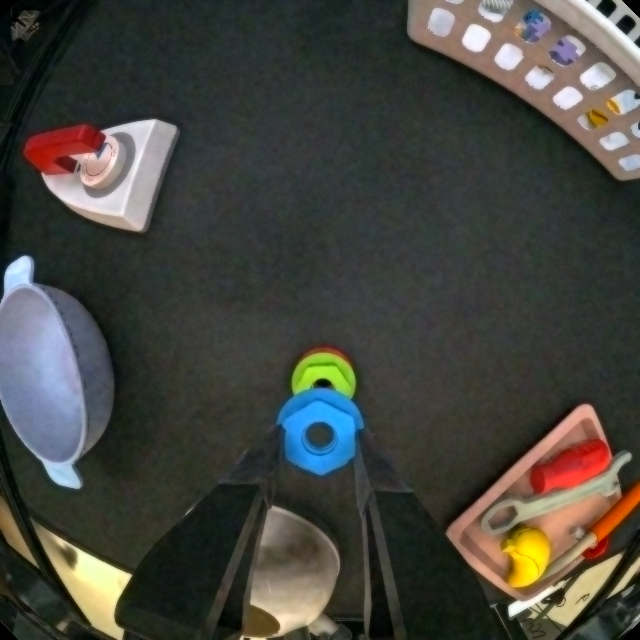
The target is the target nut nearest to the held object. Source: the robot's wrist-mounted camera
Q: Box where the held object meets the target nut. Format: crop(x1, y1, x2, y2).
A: crop(220, 320, 410, 510)
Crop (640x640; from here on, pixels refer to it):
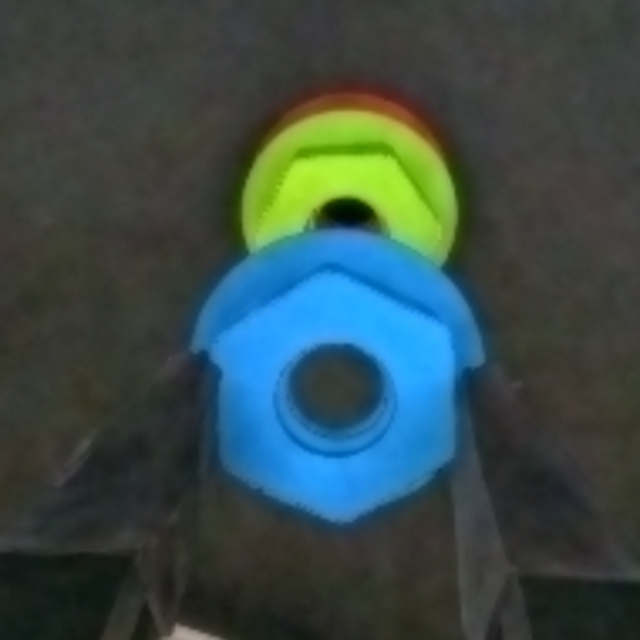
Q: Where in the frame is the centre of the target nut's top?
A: x=346, y=238
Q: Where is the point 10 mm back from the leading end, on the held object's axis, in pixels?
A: x=335, y=393
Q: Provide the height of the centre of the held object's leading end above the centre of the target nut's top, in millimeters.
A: 34.6 mm
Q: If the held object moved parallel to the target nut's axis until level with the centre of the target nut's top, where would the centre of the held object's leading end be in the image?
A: x=346, y=276
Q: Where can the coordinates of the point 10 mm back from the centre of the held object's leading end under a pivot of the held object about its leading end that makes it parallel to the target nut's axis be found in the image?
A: x=332, y=409
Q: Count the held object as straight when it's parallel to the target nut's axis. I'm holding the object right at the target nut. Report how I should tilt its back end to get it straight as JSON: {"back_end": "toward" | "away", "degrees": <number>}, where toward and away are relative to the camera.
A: {"back_end": "away", "degrees": 11}
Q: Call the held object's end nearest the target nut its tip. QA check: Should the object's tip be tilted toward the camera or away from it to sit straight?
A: The tip should be tilted 11° toward the camera.
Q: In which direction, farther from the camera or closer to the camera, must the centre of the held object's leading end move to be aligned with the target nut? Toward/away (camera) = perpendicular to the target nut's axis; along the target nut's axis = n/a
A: Closer
